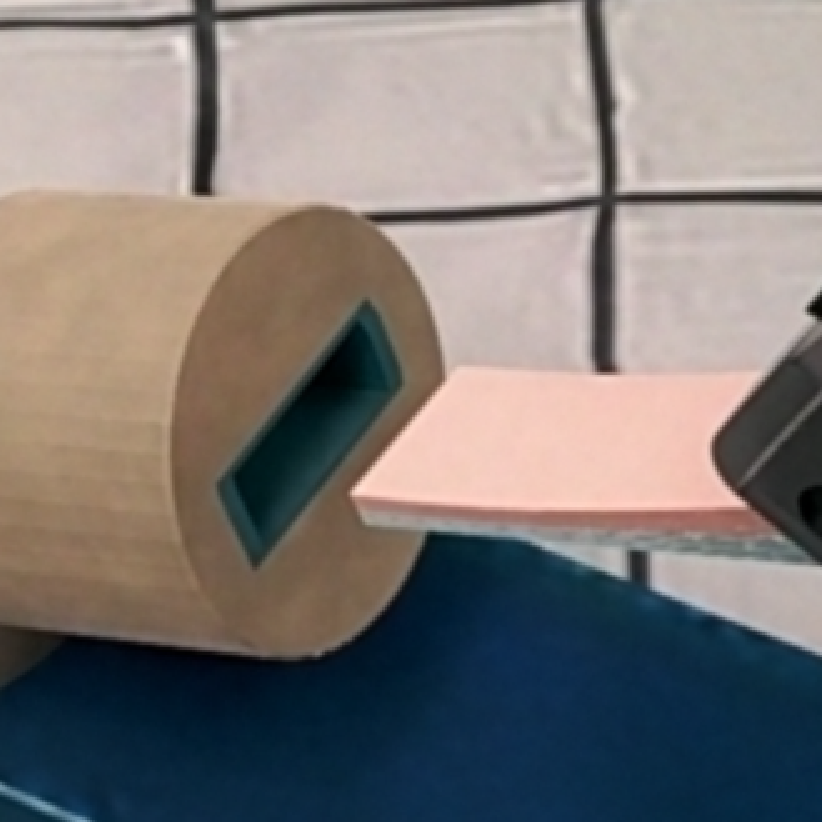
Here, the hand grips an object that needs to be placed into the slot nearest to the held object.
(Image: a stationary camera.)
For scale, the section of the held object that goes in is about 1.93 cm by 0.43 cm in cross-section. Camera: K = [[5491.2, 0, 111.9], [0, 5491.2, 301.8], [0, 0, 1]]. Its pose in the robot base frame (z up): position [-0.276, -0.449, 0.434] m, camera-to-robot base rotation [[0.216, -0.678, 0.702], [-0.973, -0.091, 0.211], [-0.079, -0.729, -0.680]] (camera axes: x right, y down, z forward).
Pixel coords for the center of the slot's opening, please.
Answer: [313, 431]
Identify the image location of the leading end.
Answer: [411, 444]
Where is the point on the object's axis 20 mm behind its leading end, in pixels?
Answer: [585, 449]
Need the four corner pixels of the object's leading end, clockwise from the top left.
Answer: [455, 365], [470, 397], [365, 525], [349, 493]
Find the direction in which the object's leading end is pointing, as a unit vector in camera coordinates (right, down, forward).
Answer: [-0.74, 0.00, 0.68]
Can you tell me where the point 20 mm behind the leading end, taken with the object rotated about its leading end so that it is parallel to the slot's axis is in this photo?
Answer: [591, 460]
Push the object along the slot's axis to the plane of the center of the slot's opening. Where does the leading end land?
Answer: [255, 430]
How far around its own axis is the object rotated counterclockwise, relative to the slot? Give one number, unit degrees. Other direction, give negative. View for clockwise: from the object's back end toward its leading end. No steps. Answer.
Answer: -1
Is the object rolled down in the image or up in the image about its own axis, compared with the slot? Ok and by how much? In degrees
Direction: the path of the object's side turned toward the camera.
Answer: 1° up
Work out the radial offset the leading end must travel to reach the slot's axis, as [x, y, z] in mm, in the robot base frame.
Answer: [5.7, -4.1, -5.1]
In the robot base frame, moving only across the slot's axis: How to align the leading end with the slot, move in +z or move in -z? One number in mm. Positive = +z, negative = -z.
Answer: -5.1
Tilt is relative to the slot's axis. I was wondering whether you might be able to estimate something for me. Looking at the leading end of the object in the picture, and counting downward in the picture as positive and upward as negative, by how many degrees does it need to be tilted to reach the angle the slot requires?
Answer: -3°
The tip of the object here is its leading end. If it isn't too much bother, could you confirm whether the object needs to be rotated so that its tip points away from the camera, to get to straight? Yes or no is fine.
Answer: No
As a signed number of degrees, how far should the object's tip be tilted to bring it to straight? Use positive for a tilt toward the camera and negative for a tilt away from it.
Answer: +3°
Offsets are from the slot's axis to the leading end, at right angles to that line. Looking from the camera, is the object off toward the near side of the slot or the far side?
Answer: Near side
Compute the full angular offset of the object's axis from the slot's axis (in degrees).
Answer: 4
